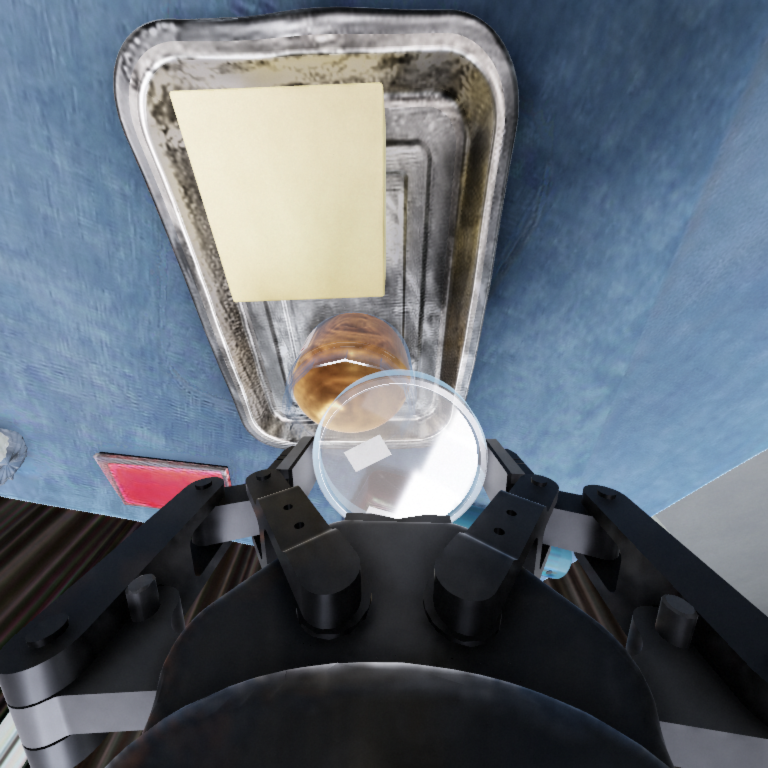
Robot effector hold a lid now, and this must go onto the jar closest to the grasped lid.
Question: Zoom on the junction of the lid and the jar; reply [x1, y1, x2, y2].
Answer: [170, 270, 550, 650]
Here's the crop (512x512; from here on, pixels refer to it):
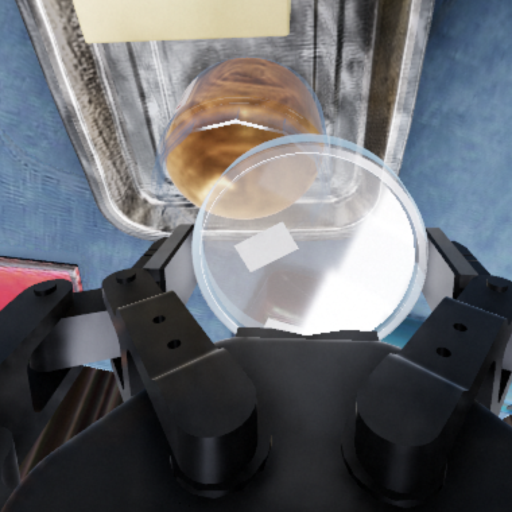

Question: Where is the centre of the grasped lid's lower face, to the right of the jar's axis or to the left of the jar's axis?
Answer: right

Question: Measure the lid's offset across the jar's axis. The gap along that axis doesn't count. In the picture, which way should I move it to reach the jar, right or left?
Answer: left

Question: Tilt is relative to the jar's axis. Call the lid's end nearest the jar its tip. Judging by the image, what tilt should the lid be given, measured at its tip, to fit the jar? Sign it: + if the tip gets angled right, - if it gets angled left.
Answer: -5°

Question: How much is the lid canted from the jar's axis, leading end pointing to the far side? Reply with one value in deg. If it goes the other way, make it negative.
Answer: 21

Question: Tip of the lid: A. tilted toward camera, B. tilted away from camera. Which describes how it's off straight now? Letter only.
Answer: B
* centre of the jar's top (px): [241, 196]
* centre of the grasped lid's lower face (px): [308, 240]
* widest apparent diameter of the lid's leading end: 217 px
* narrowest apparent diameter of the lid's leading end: 200 px
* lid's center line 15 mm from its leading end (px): [307, 259]
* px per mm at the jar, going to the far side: 1.7
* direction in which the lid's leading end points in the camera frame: [0.06, -0.21, 0.97]
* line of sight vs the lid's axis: 25°
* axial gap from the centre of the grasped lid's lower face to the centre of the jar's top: 26.7 mm
